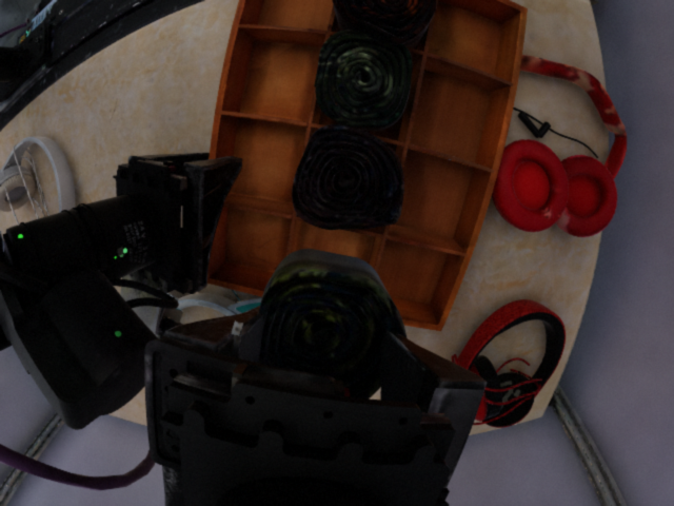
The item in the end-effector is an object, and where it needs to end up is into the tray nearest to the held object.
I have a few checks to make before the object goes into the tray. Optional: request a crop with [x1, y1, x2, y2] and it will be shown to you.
[160, 160, 420, 420]
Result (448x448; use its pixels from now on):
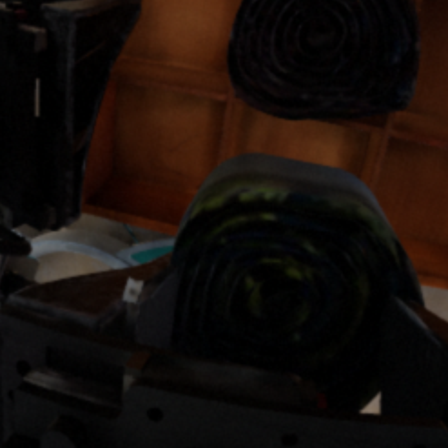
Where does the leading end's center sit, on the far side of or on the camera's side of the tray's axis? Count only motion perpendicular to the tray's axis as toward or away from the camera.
camera's side
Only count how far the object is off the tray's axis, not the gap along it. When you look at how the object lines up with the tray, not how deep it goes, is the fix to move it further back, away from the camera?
Yes
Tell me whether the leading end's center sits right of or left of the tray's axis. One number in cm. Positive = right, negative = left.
0.10
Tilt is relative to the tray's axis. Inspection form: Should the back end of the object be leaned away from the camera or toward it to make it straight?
The back end should be leaned 11° away from the camera.
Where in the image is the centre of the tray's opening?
x=294, y=187
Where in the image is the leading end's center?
x=284, y=251
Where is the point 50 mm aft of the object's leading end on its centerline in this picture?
x=283, y=307
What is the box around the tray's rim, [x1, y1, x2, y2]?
[214, 103, 383, 262]
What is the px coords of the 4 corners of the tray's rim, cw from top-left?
x=232, y=103, x=383, y=133, x=348, y=262, x=214, y=235
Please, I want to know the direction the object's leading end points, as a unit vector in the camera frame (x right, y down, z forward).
[-0.03, -0.20, 0.98]
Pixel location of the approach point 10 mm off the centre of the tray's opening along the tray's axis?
x=292, y=195
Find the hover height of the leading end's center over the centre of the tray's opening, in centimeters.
7.45 cm
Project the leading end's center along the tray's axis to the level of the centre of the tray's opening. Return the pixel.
x=297, y=179
